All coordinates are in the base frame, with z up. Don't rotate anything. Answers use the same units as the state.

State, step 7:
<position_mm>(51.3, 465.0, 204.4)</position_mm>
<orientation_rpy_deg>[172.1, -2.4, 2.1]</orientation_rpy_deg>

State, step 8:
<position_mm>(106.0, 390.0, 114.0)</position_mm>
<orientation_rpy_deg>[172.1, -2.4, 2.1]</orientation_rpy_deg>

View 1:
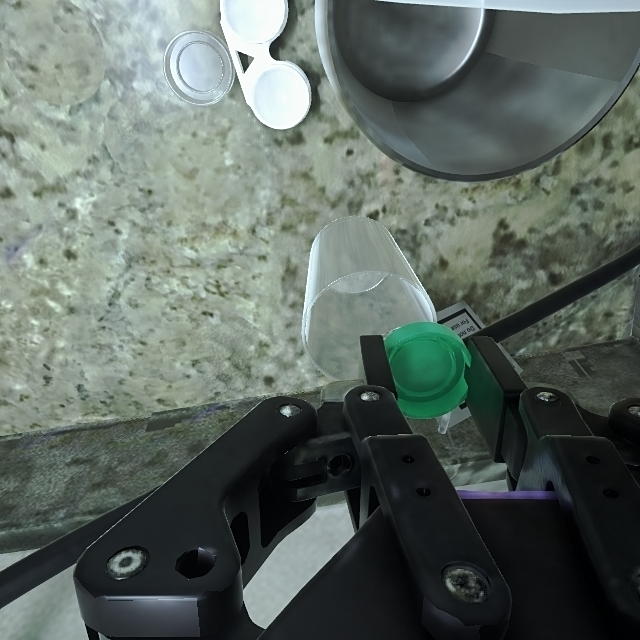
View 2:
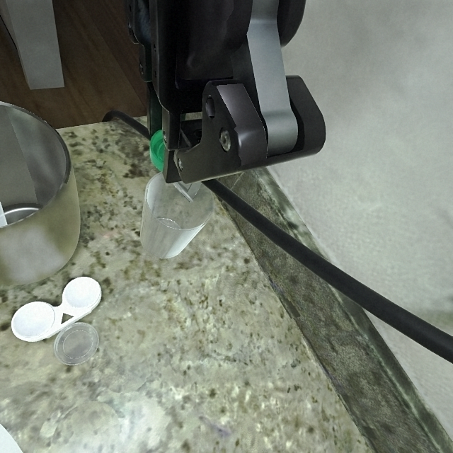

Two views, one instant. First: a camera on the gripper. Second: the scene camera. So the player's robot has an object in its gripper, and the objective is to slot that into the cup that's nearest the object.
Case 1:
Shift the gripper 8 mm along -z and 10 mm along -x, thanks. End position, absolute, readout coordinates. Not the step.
(96.0, 390.0, 106.0)

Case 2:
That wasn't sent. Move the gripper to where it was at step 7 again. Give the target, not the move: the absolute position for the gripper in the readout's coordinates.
(51.3, 465.0, 204.4)

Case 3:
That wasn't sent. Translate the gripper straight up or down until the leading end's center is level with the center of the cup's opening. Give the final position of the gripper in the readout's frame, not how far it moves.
(106.0, 390.0, 78.4)
